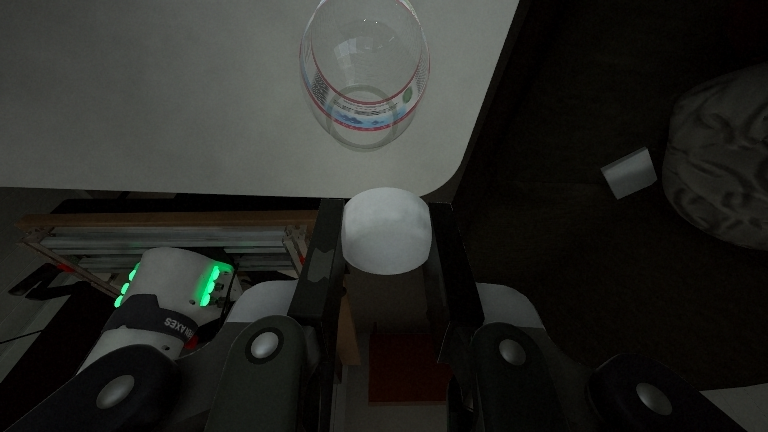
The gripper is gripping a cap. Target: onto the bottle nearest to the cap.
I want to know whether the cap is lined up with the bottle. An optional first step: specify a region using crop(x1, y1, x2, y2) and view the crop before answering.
crop(230, 60, 480, 310)
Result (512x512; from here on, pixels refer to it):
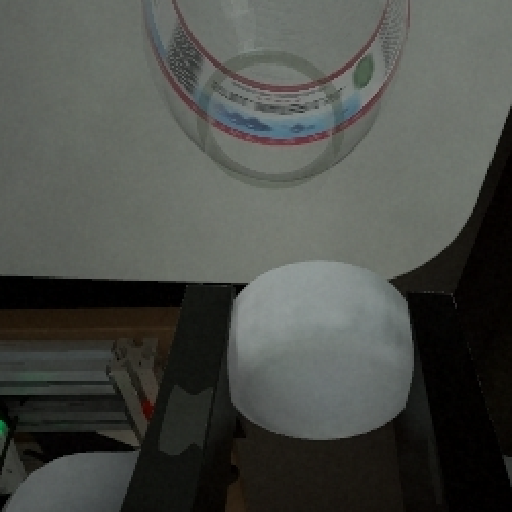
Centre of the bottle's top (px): [269, 158]
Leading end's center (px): [320, 329]
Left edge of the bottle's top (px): [204, 157]
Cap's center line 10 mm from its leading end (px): [319, 381]
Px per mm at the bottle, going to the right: 5.7
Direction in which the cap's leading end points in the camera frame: [0.01, -0.72, 0.69]
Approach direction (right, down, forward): [-0.02, -0.76, 0.65]
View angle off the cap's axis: 47°
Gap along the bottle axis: 30 mm
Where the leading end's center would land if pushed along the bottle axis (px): [316, 209]
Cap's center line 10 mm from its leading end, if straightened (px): [321, 383]
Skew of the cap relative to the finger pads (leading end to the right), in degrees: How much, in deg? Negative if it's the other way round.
0
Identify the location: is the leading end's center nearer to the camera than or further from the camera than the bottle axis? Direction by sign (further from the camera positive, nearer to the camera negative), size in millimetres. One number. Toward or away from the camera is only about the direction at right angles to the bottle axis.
+11
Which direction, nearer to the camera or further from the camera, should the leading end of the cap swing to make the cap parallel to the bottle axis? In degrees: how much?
Nearer, 3°
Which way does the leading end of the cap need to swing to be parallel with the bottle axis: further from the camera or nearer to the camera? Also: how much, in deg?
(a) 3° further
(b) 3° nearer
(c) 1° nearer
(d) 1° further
b
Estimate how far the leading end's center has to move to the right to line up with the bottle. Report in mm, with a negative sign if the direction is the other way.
-9
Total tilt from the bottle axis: 4°
